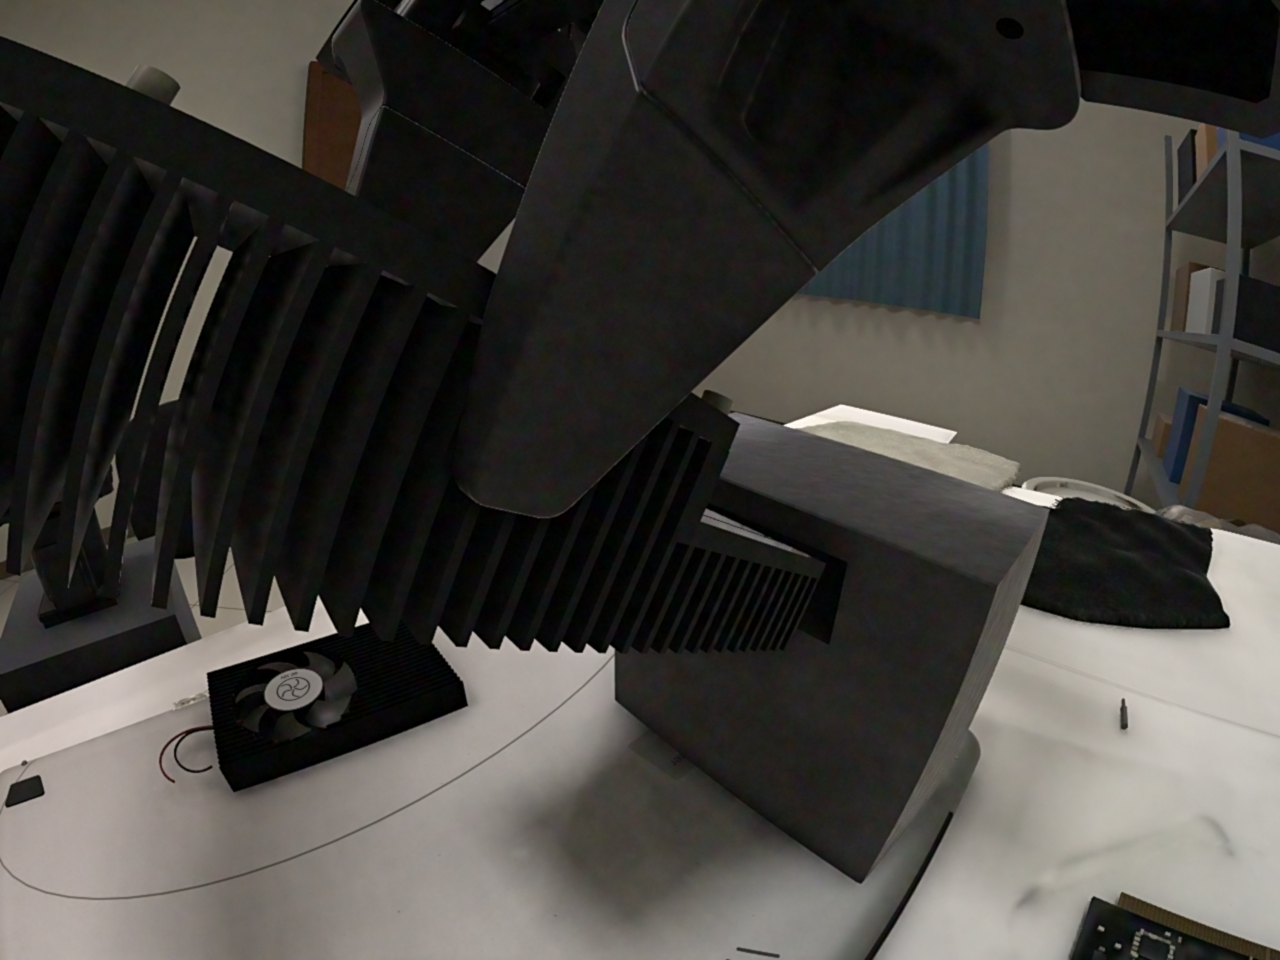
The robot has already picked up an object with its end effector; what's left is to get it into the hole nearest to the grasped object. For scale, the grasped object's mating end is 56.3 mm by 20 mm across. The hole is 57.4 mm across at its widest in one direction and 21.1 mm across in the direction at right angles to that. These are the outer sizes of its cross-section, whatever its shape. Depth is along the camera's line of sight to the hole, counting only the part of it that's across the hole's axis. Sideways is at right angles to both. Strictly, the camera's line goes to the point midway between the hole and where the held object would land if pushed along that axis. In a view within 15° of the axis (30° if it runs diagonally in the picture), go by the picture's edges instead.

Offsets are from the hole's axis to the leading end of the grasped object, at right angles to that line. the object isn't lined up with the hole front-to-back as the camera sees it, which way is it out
back, away from the camera

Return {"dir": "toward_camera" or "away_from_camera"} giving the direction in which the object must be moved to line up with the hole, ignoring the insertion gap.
{"dir": "toward_camera"}

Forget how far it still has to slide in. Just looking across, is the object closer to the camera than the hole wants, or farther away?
farther away

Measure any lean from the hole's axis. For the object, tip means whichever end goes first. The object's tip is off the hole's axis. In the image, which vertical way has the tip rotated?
Down

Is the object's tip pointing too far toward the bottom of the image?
Yes

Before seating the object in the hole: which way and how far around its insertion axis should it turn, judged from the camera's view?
counterclockwise 2°

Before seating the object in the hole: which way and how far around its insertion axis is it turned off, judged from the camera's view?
clockwise 2°

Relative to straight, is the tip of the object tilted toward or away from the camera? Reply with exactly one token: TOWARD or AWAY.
AWAY

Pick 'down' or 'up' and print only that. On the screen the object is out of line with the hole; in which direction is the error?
up
